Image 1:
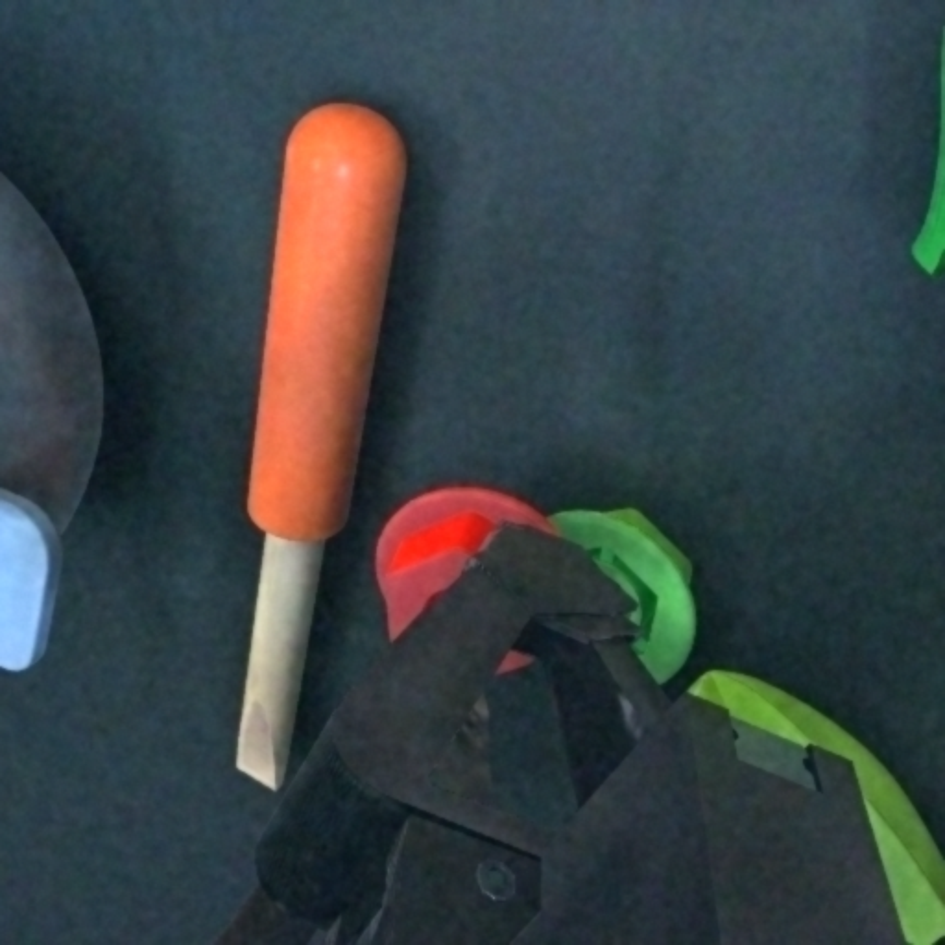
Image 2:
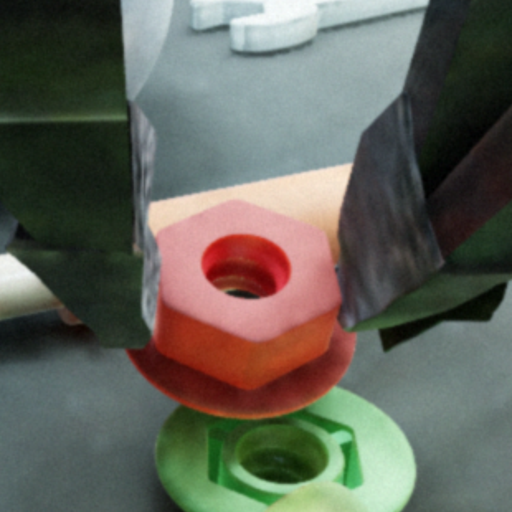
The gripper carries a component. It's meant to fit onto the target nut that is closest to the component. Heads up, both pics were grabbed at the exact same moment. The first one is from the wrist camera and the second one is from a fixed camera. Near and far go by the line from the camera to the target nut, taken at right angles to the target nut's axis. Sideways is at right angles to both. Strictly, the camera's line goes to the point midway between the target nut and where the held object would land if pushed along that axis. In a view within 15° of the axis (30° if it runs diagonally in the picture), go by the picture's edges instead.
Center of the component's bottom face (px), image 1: (477, 572)
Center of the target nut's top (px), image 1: (593, 608)
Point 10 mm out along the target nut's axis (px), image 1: (569, 636)
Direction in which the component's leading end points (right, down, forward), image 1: [0.21, -0.50, 0.84]
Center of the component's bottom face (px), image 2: (234, 325)
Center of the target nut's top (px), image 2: (282, 446)
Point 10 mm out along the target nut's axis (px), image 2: (286, 387)
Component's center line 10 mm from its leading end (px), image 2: (243, 279)
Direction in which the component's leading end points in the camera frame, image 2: [0.02, 0.64, 0.77]
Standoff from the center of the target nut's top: 7.9 mm
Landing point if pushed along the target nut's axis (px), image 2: (233, 369)
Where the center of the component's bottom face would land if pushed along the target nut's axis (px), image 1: (498, 552)
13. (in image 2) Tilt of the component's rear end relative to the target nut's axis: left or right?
Right
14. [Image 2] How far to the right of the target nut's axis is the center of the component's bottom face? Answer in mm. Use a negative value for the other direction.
-7.5
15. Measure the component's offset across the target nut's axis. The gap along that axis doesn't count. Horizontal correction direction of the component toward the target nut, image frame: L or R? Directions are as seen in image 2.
R
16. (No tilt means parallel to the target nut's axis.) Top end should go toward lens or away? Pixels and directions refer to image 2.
away
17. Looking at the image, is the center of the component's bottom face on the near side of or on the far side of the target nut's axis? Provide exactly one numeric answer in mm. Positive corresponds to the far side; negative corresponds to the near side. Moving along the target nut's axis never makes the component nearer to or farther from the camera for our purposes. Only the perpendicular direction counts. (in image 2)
17.6
